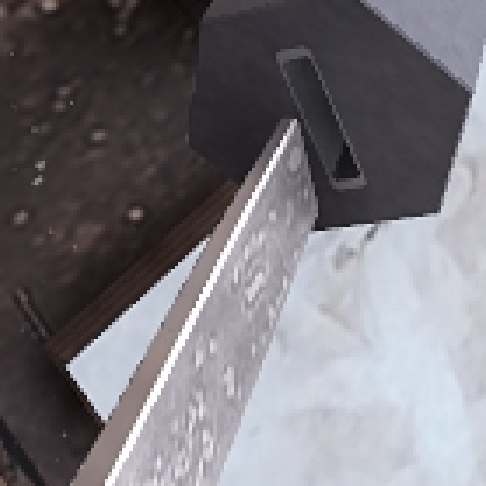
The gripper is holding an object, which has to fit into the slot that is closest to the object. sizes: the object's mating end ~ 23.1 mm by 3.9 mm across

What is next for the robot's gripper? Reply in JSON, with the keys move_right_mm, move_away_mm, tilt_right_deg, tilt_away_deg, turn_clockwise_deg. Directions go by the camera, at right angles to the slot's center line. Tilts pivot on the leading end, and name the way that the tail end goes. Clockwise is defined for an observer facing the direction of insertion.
{"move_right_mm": 0.7, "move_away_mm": -6.3, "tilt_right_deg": 3, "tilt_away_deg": -4, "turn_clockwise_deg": -11}
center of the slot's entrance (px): (321, 120)
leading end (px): (299, 166)
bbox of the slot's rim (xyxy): [280, 56, 361, 181]
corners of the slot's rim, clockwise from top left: (280, 62), (310, 56), (361, 177), (333, 181)
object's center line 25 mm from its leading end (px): (251, 272)
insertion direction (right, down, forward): [0.27, -0.52, 0.81]
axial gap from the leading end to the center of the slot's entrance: 0.5 cm
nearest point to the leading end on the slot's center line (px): (314, 139)
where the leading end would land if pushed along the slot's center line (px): (307, 147)
